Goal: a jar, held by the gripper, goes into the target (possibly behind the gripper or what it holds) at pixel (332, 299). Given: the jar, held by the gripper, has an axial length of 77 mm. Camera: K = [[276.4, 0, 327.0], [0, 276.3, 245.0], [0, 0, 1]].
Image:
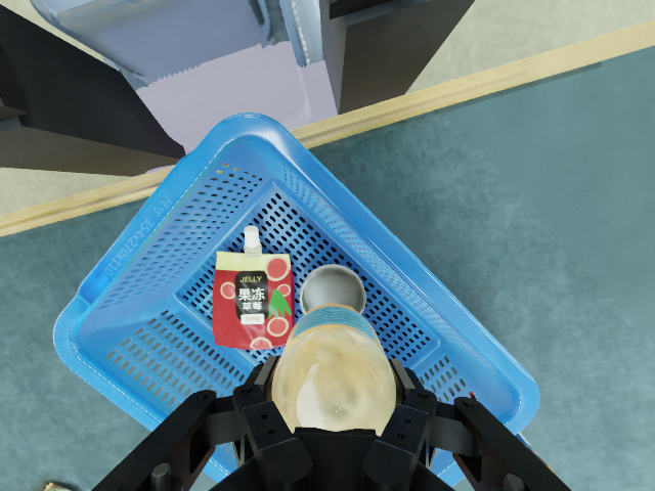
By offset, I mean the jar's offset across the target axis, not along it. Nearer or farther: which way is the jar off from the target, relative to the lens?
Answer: Farther
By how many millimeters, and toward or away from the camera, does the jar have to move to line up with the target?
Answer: 3.7 mm toward the camera.
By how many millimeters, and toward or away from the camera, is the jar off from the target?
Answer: 3.7 mm away from the camera.
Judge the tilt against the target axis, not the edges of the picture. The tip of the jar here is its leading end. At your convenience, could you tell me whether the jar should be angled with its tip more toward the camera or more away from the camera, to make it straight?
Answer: Toward
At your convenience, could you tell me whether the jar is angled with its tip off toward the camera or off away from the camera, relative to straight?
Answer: Away
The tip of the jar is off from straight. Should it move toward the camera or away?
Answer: toward
